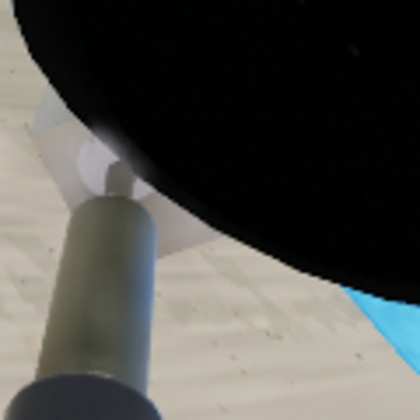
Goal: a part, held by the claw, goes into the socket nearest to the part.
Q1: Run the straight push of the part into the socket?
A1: No. Tilt the part's back end 3.4 degrees closer to the camera, pivoting on its leading end. Then slide it straight in.
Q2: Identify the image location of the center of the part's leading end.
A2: [121, 172]
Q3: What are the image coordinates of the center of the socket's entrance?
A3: [121, 165]
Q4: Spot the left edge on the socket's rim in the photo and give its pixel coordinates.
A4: [77, 159]
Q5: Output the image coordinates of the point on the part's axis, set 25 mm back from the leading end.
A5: [113, 227]
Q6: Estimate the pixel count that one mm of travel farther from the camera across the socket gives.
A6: 3.2
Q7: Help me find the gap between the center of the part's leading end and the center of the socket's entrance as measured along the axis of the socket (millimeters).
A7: 3.7
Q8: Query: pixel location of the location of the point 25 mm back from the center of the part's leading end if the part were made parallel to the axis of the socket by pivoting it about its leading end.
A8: [115, 222]
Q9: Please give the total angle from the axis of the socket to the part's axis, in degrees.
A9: 3.7
